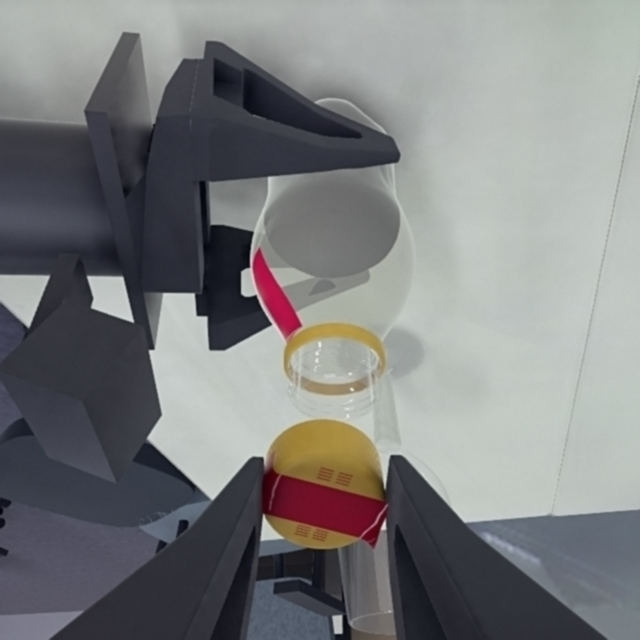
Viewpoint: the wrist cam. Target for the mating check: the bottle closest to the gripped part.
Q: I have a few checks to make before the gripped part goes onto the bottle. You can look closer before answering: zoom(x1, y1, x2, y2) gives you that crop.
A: zoom(220, 300, 450, 530)
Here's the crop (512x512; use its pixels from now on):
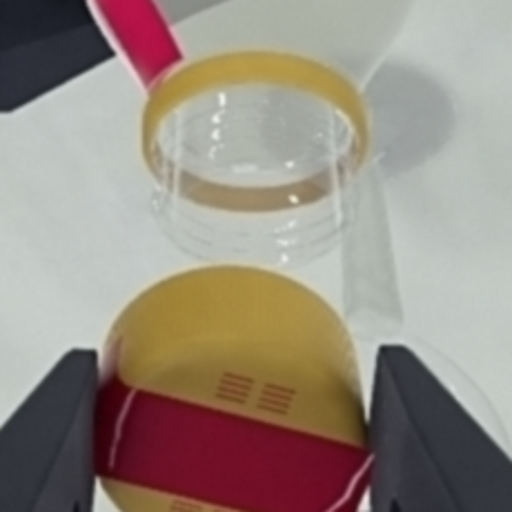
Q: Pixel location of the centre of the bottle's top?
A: (256, 223)
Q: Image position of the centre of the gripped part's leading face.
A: (228, 374)
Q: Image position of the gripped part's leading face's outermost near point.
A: (227, 265)
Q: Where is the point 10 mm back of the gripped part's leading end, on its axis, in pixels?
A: (228, 437)
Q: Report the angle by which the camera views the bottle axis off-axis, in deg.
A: 57
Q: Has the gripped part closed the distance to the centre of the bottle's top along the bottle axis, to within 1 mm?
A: No
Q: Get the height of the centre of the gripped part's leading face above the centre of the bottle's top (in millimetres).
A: 20.4
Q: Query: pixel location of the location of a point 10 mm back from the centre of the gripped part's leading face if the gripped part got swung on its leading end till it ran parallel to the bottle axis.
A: (227, 462)
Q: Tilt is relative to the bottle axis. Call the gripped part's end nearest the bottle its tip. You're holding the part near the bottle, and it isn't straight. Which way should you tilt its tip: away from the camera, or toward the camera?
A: toward
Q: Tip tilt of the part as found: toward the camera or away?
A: As found, the tip is tilted 25° away from the camera.
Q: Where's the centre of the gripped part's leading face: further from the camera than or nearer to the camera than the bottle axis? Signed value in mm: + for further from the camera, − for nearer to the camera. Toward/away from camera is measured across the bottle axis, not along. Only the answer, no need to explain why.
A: 0.2
